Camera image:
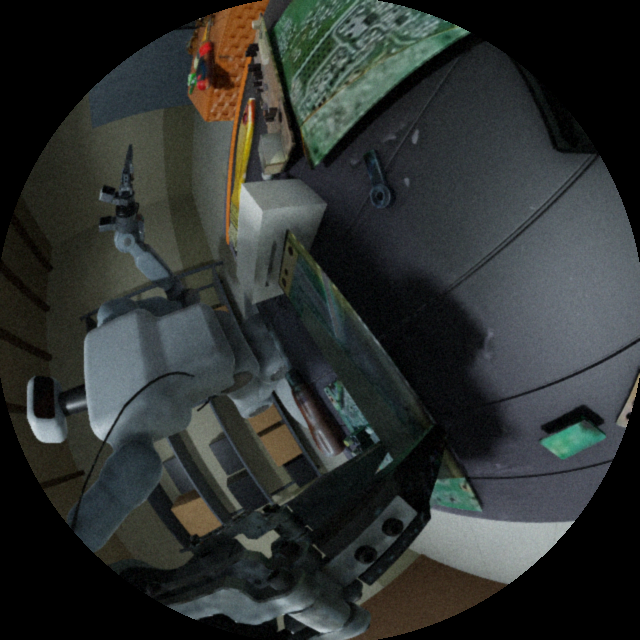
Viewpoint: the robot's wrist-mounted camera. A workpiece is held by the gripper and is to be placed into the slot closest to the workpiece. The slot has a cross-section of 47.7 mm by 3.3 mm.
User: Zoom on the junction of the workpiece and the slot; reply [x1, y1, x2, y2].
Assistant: [110, 130, 450, 470]
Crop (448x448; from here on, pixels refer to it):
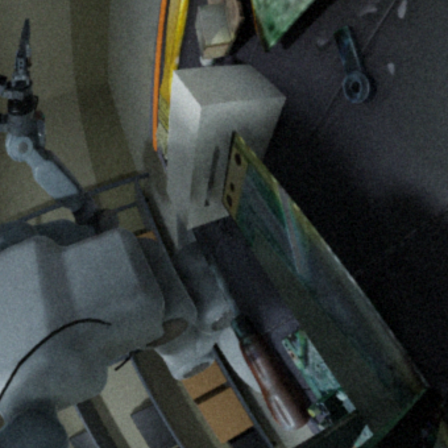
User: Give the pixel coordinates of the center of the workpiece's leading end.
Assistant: [226, 169]
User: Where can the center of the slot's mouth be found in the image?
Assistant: [211, 179]
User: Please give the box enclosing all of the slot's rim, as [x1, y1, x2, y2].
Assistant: [204, 145, 221, 207]
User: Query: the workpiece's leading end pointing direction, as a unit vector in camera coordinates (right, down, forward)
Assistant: [-0.52, -0.76, 0.40]
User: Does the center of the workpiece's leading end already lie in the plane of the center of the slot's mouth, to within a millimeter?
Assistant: no
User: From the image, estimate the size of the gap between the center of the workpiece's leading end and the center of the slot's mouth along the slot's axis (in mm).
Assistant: 10 mm
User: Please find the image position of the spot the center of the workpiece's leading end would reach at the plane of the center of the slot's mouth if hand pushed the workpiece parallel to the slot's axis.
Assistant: [217, 155]
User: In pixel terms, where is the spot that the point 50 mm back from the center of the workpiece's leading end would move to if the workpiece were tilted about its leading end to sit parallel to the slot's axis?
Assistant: [282, 251]
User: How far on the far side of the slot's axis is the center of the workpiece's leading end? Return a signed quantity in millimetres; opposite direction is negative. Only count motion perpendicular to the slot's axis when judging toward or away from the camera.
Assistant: -14
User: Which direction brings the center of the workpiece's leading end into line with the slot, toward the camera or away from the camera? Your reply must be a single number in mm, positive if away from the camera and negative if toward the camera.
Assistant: 14
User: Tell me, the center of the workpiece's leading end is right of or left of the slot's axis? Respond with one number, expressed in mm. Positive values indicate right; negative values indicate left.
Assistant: 9
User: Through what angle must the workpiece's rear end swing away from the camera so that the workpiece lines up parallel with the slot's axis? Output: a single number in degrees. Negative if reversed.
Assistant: 7
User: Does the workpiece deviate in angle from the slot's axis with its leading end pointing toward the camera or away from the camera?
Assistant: away
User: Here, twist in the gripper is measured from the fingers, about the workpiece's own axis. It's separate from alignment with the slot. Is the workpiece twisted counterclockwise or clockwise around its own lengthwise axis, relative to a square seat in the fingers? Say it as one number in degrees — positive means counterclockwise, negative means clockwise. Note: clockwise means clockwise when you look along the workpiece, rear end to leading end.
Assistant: 1
